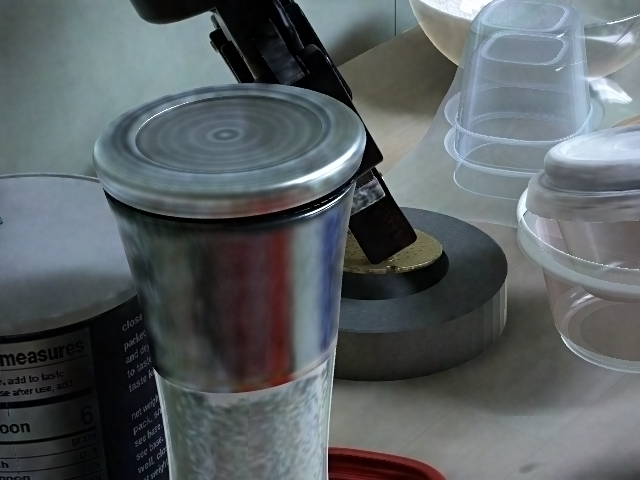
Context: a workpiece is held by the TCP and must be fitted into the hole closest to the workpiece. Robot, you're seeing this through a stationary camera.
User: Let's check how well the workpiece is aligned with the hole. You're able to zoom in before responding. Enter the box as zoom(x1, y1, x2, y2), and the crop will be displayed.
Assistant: zoom(250, 110, 540, 400)
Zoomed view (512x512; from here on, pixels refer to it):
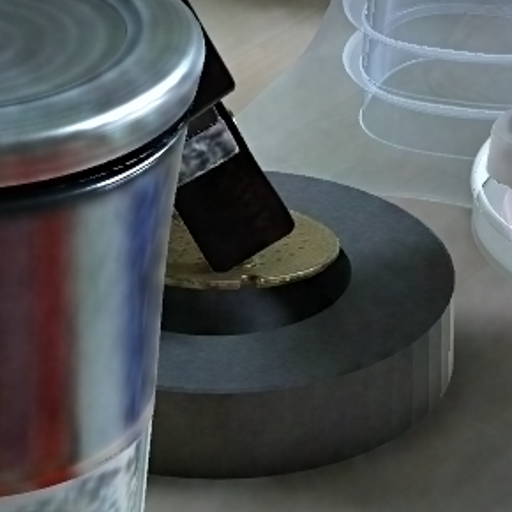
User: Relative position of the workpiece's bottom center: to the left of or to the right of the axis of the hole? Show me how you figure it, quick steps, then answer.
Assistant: Bottom at [211, 248], hole at [221, 272]
Gap along the axis ≈ 5.6 mm
Pushed straight in, it lands at [212, 269]
Its miss has a component of 9.5 px left
Scale that way ≈ 4.31 px/mm
Offset = 9.5 / 4.31 = 2.2 mm
Final answer: left
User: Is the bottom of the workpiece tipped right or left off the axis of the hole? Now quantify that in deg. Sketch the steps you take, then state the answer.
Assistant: Bottom at [211, 248]
10 mm back along its center line: [213, 207]
If it were straight, that would be at [211, 210]
The difference has a component of 2.9 px right
At about 4.34 px/mm, that's 2.9 / 4.34 = 0.7 mm
Its rear end leans asin(0.7 / 10) = 4° that way, so its bottom points left
Final answer: left, 4°
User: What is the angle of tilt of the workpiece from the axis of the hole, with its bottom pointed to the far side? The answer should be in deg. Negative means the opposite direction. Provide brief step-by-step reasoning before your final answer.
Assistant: If it were straight, the workpiece would be seen about 62° from end-on
It's seen about 71° from end-on
Its rear end leans 71 - 62 = 9° to the far side, so its bottom points to the near side
Final answer: -9
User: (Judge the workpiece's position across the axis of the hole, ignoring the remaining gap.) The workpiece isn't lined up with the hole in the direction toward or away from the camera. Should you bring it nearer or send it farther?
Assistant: Nearer
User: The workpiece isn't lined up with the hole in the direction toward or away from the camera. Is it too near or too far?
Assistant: Too far
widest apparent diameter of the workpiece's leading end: 252 px
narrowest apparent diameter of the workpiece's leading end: 83 px
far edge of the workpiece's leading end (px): [209, 207]
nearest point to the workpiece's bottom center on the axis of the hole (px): [221, 250]
